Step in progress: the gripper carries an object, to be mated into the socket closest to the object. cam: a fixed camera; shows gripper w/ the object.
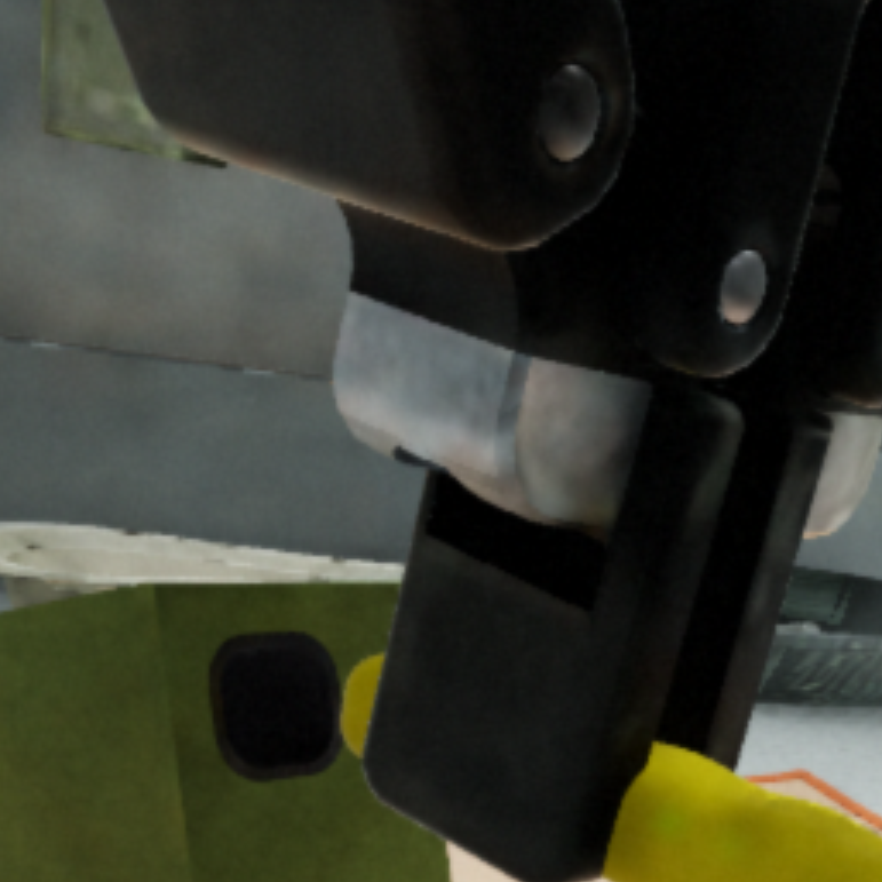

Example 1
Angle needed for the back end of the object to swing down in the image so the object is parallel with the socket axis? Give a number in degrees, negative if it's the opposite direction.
-23
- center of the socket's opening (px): (279, 705)
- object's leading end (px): (376, 694)
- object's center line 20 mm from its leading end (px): (550, 770)
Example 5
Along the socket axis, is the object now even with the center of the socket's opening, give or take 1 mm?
no
